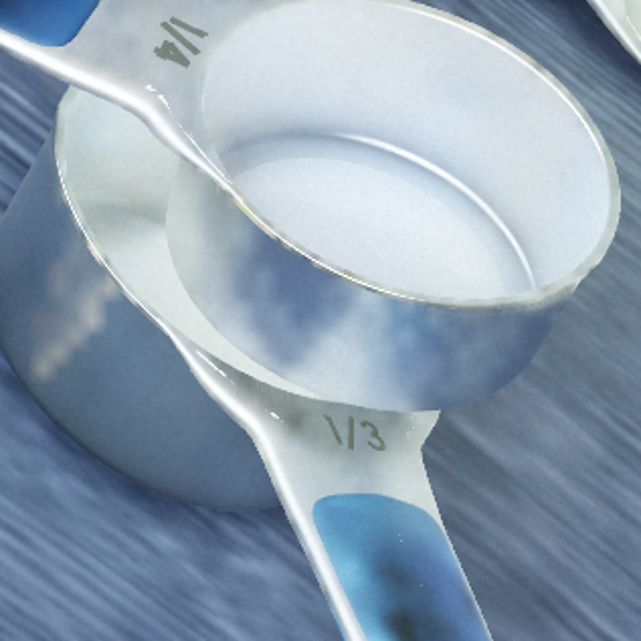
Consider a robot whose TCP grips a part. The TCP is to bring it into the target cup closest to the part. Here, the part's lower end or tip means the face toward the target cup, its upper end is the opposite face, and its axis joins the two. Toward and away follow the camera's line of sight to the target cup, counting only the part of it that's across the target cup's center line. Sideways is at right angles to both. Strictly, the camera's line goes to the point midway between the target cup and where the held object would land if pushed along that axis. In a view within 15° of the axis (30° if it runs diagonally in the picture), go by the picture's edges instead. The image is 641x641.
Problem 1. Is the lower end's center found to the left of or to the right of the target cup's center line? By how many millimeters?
right, 14.1 mm
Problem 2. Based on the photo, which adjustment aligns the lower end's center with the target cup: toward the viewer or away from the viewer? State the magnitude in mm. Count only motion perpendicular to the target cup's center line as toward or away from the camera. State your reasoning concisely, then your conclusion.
Lower end at (353, 272), target cup at (260, 225)
Gap along the axis ≈ 8.2 mm
Pushed straight in, it lands at (322, 310)
Its miss has a component of 27.0 px toward the viewer
Scale that way ≈ 4.06 px/mm
Offset = 27.0 / 4.06 = 6.7 mm
Final answer: away, 6.7 mm
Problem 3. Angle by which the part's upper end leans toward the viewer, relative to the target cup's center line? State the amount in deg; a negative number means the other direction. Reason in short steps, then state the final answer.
If it were straight, the part would be seen about 56° from end-on
It's seen about 49° from end-on
Its upper end leans 56 - 49 = 7° toward the viewer, so its lower end points away from the viewer
Final answer: 7
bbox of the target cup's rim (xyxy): [66, 58, 449, 401]
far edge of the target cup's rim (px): (339, 131)
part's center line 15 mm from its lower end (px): (386, 195)
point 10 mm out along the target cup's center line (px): (298, 179)
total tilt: 15°
